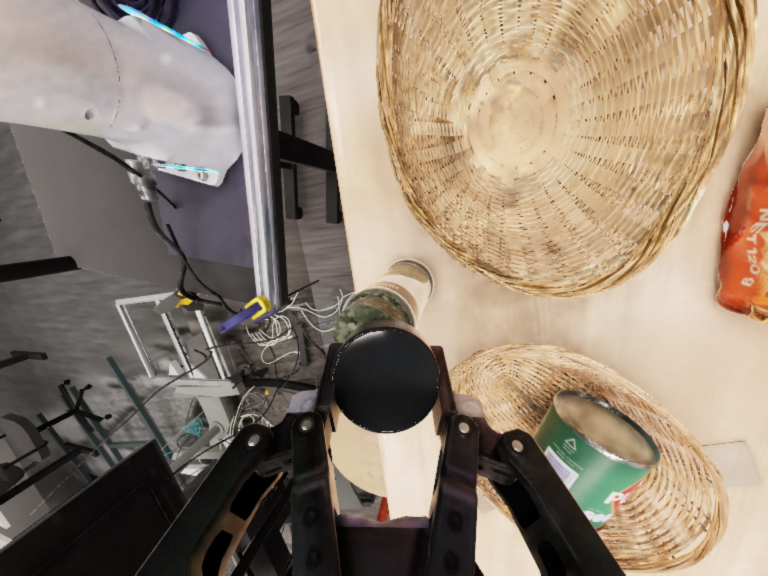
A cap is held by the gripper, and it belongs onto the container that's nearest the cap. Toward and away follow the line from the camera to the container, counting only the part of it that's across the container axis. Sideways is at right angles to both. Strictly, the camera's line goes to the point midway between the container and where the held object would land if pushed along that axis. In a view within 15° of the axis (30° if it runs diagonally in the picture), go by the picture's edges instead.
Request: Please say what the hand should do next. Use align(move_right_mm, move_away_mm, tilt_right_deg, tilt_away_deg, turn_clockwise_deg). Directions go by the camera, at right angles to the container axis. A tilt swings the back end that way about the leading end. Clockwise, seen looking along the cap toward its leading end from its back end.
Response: align(-16.5, 0.0, -7, 19, 0)
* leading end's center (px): (386, 365)
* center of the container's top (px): (366, 340)
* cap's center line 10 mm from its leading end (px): (385, 373)
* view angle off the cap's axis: 20 degrees
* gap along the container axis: 9.4 mm
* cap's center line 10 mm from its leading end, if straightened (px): (380, 377)
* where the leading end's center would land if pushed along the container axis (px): (390, 356)
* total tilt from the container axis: 20 degrees
